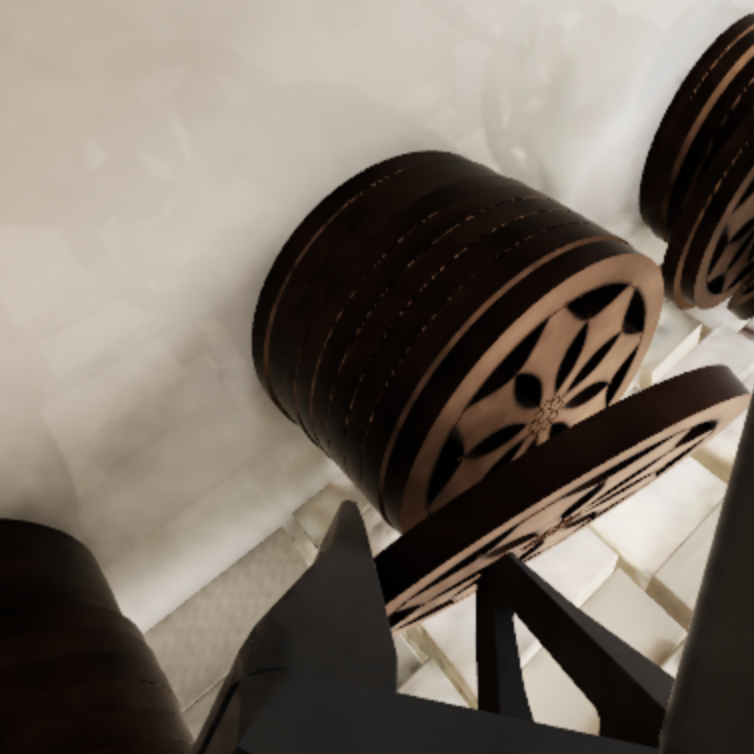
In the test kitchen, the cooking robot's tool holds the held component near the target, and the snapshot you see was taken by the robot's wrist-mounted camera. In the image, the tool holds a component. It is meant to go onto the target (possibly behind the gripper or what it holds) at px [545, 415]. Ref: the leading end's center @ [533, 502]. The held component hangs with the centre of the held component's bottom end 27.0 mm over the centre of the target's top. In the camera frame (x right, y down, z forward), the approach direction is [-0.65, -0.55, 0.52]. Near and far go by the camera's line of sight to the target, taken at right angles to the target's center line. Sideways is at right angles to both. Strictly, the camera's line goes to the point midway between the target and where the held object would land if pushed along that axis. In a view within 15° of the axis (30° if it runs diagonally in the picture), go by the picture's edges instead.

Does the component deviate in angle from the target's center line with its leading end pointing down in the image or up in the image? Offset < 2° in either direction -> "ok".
Up

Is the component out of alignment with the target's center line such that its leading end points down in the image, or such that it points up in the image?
Up

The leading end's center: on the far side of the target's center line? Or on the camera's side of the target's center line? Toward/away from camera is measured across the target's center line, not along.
Camera's side
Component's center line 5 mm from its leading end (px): [542, 516]
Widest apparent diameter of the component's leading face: 475 px
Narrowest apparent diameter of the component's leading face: 71 px
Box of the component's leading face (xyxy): [321, 363, 729, 621]
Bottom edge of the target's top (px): [424, 553]
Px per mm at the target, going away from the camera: 0.9
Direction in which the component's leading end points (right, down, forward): [-0.48, -0.77, 0.41]
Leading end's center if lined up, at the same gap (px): [602, 463]
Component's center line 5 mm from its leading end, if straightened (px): [545, 513]
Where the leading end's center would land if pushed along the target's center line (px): [474, 444]
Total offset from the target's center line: 0.0400 m
